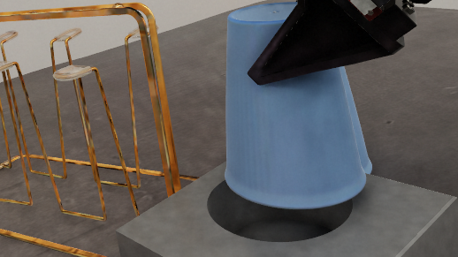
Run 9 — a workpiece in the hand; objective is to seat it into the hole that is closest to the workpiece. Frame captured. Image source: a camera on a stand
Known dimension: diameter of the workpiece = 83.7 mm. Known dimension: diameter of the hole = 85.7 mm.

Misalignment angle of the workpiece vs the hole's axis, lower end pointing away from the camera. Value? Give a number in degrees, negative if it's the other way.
-1
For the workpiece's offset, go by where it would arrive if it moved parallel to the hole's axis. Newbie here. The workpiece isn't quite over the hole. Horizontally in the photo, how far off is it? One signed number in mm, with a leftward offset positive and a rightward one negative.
-11.7 mm
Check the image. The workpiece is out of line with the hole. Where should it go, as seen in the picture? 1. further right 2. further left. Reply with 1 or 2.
2
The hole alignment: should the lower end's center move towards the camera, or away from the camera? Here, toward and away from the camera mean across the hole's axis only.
towards
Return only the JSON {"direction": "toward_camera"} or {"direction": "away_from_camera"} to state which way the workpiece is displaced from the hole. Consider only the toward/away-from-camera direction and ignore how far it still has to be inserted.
{"direction": "away_from_camera"}
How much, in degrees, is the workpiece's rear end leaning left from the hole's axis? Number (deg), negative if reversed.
-2
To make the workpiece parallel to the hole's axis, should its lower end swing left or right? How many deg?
right, 2°
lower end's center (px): [292, 175]
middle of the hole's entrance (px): [276, 200]
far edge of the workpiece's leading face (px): [287, 147]
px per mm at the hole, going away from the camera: 0.9
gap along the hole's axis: 10.0 mm
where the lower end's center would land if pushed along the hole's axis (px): [294, 189]
